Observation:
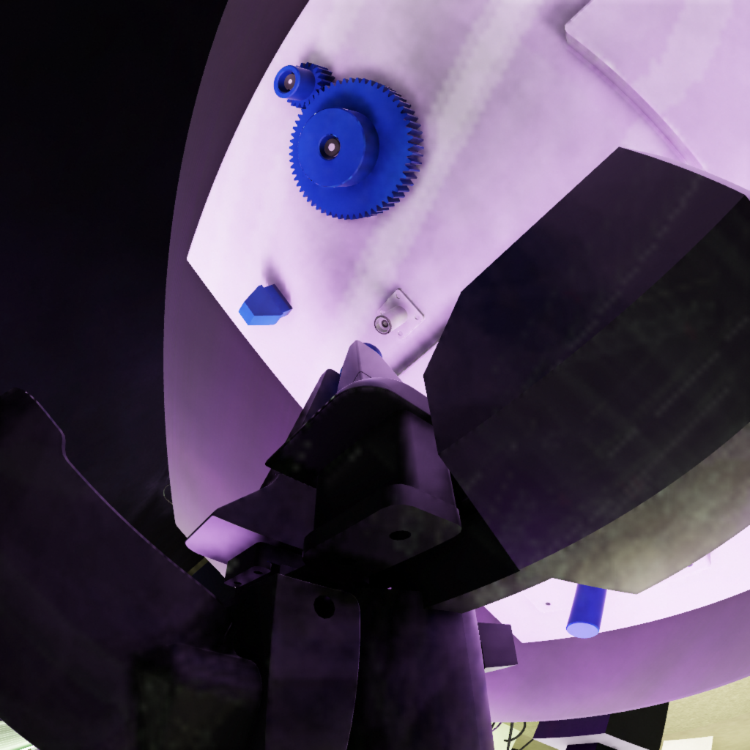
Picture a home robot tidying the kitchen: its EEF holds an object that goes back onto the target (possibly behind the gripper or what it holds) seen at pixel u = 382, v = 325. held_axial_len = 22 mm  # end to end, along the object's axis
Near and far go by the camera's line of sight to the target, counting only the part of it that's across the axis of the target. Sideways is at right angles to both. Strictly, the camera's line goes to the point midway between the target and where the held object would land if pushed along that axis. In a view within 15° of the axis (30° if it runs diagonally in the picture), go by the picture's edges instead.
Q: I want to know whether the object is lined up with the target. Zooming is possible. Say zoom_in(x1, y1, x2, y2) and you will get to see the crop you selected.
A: zoom_in(320, 290, 420, 390)
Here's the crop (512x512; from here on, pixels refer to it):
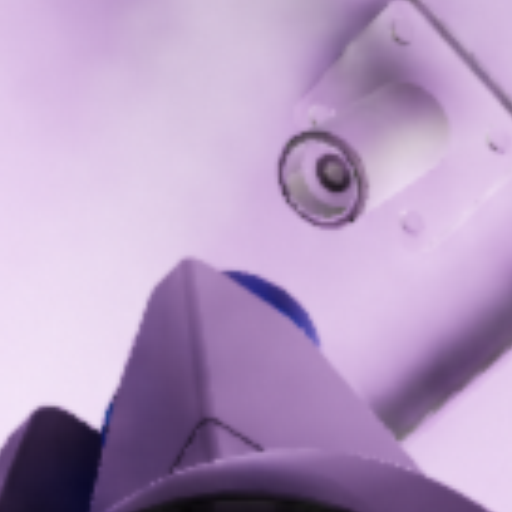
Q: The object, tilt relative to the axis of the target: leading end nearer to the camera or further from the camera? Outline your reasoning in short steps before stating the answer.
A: Leading end at (230, 352)
10 mm back along its center line: (206, 412)
If it were straight, that would be at (157, 404)
The difference has a component of 29.0 px nearer to the camera
At about 9.92 px/mm, that's 29.0 / 9.92 = 2.9 mm
Its rear end leans asin(2.9 / 10) = 17° that way, so its leading end points further from the camera
=> further
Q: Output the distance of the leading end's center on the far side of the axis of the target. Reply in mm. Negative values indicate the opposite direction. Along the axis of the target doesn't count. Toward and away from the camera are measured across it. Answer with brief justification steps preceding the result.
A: Leading end at (230, 352), target at (319, 181)
Gap along the axis ≈ 14.0 mm
Pushed straight on, it lands at (322, 287)
Its miss has a component of 56.3 px further from the camera
Scale that way ≈ 9.73 px/mm
Offset = 56.3 / 9.73 = 5.8 mm
=> 5.8
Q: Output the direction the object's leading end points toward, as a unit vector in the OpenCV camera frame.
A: [0.15, -0.48, 0.86]
